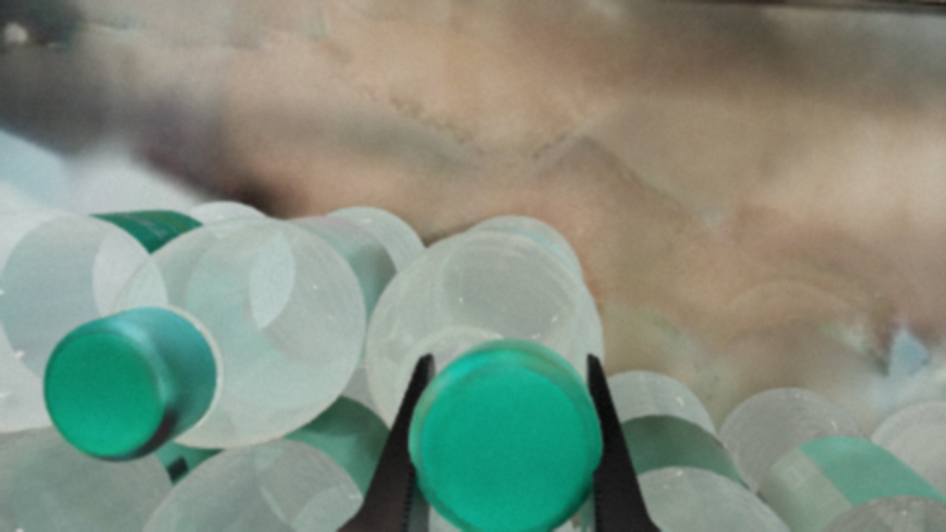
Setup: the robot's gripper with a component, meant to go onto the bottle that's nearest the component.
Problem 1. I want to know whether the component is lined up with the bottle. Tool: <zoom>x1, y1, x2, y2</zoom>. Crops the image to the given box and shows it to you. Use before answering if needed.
<zoom>300, 112, 720, 532</zoom>
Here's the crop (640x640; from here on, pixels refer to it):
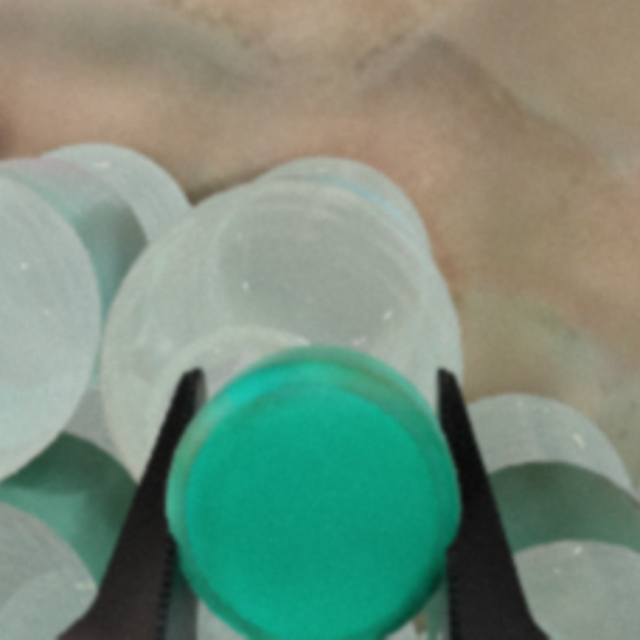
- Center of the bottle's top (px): [236, 470]
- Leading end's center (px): [319, 476]
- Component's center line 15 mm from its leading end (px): [311, 506]
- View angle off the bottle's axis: 20 degrees
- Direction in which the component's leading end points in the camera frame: [0.11, 0.01, 0.99]
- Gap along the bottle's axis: 12.9 mm
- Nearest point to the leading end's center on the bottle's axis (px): [222, 505]
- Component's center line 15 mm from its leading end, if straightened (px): [311, 523]
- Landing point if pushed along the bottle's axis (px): [325, 443]
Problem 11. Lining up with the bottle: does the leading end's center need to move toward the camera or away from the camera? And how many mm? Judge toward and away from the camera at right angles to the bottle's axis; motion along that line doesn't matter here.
Away, 7.0 mm
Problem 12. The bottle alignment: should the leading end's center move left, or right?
Left
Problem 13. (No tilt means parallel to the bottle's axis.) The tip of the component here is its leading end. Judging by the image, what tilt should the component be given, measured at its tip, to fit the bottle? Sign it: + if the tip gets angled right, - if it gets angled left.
-2°
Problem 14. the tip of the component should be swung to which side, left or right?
left
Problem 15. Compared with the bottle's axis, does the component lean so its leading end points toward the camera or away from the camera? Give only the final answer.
Away
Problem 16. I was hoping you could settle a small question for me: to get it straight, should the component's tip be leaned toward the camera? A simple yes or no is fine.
Yes
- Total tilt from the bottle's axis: 7 degrees
